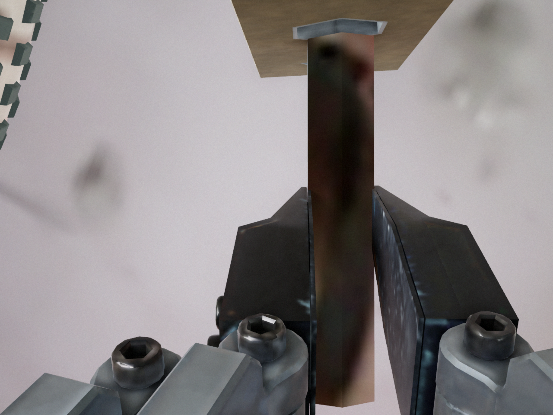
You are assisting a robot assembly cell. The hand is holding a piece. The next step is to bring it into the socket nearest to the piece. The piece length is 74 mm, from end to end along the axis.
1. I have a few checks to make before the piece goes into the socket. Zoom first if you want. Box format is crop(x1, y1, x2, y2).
crop(220, 0, 510, 290)
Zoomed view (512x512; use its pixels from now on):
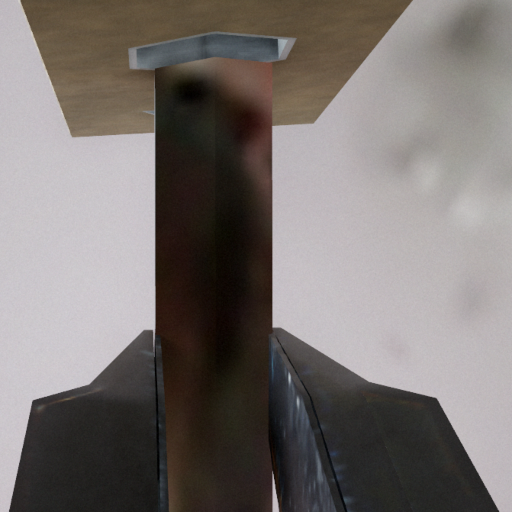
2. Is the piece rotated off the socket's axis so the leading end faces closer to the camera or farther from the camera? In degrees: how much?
2° farther
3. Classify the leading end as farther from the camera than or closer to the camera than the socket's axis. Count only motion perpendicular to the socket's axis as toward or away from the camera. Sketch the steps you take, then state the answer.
Leading end at [211, 73], socket at [209, 54]
Gap along the axis ≈ 0.8 mm
Pushed straight in, it lands at [211, 67]
Its miss has a component of 13.2 px farther from the camera
Scale that way ≈ 2.1 px/mm
Offset = 13.2 / 2.1 = 6.3 mm
Answer: Farther
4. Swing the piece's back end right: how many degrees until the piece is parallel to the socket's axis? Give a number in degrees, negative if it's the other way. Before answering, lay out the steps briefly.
Leading end at [211, 73]
30 mm back along its center line: [220, 327]
If it were straight, that would be at [223, 327]
The difference has a component of 2.5 px left
At about 8.5 px/mm, that's 2.5 / 8.5 = 0.3 mm
Its back end leans asin(0.3 / 30) = 1° that way, so its leading end points right
Answer: 1
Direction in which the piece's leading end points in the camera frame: [-0.04, -1.00, 0.01]
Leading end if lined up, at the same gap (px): [210, 61]
